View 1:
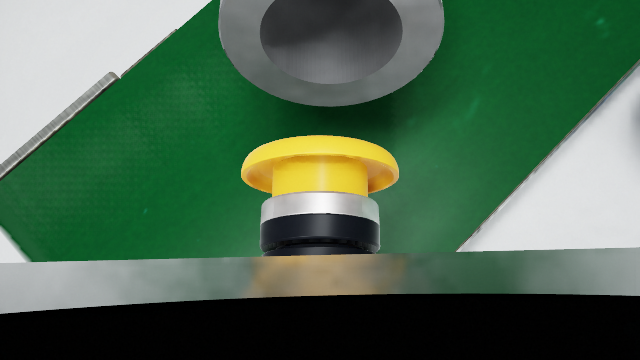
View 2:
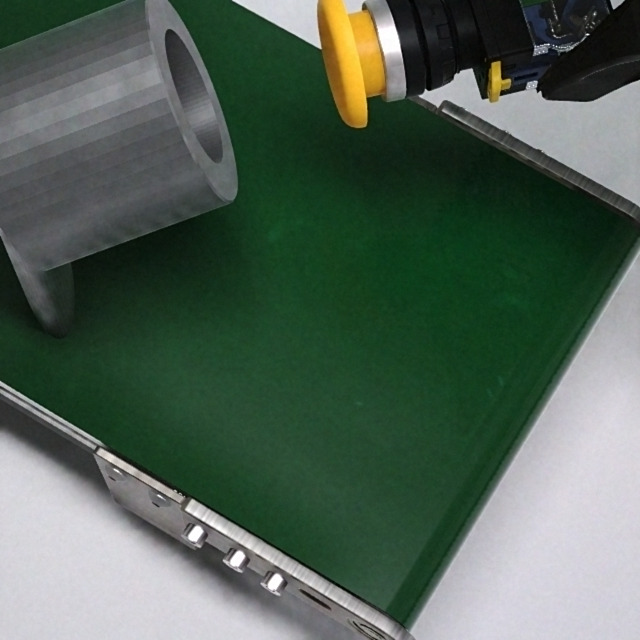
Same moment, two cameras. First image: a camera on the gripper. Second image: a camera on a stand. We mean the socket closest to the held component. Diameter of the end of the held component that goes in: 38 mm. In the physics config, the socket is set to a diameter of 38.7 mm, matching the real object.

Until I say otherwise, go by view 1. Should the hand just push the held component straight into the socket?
No. Tilt the held component's back end 16 degrees nearer to the camera, pivoting on its leading end. Shift the held component 3 mm to the right and 3 mm nearer to the camera. Then push it straight in.
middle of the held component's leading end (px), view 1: (319, 156)
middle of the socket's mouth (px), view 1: (331, 36)
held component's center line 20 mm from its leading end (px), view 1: (320, 236)
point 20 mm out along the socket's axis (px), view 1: (332, 92)
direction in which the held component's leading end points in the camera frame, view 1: [0.00, -0.96, 0.30]
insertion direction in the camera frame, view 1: [0.00, -0.84, 0.54]
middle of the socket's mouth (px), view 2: (194, 96)
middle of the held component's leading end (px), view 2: (329, 62)
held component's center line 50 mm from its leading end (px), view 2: (508, 20)
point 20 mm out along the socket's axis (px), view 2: (262, 70)
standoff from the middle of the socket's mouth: 38 mm
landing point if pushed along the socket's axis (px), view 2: (200, 111)
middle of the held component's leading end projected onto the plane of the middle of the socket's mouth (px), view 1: (319, 44)
